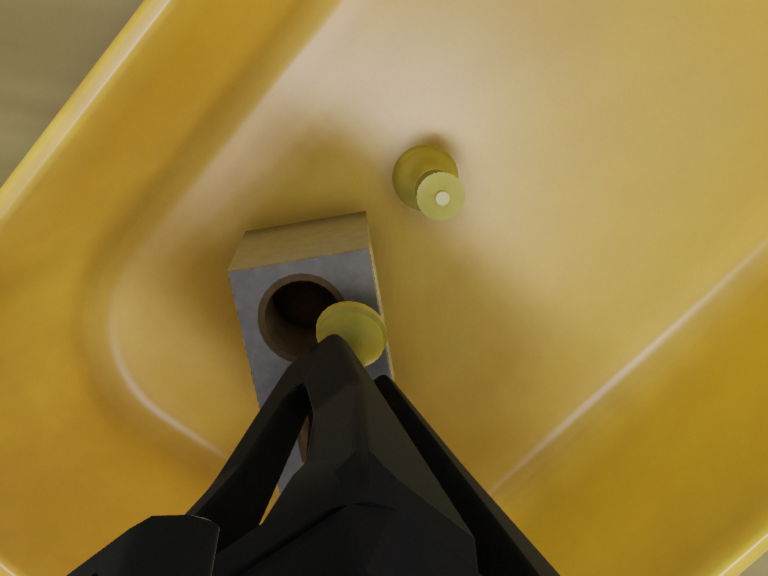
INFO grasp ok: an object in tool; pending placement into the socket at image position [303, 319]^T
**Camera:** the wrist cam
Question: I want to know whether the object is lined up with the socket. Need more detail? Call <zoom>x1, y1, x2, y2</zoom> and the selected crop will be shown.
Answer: <zoom>210, 150, 500, 440</zoom>
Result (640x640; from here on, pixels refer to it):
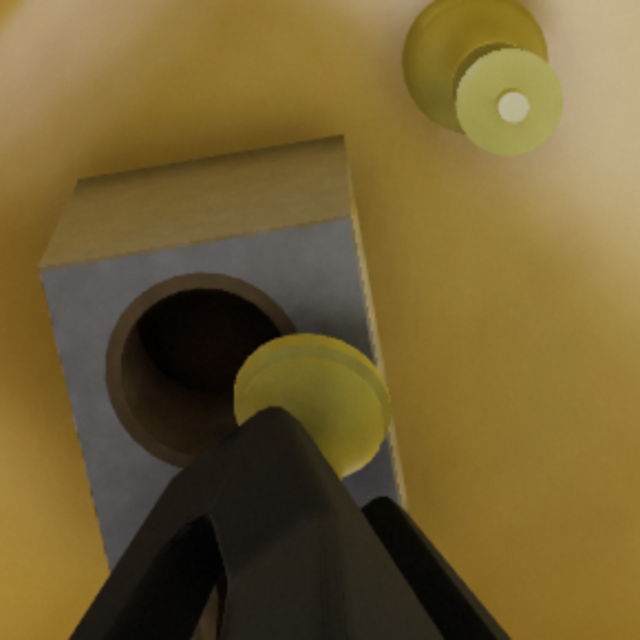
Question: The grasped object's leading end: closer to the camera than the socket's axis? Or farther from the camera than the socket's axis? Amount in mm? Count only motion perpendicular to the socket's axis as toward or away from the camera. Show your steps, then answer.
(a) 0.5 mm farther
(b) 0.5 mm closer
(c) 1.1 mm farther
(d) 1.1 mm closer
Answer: Leading end at (313, 397), socket at (206, 374)
Gap along the axis ≈ 7.6 mm
Pushed straight in, it lands at (312, 370)
Its miss has a component of 9.4 px closer to the camera
Scale that way ≈ 8.95 px/mm
Offset = 9.4 / 8.95 = 1.1 mm
Answer: d
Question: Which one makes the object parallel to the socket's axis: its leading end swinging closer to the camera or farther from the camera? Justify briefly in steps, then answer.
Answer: Leading end at (313, 397)
10 mm back along its center line: (303, 464)
If it were straight, that would be at (313, 435)
The difference has a component of 32.1 px farther from the camera
At about 9.63 px/mm, that's 32.1 / 9.63 = 3.3 mm
Its back end leans asin(3.3 / 10) = 19° that way, so its leading end points closer to the camera
Answer: farther
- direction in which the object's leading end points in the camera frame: [0.06, -0.61, 0.79]
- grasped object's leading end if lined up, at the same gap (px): (202, 400)
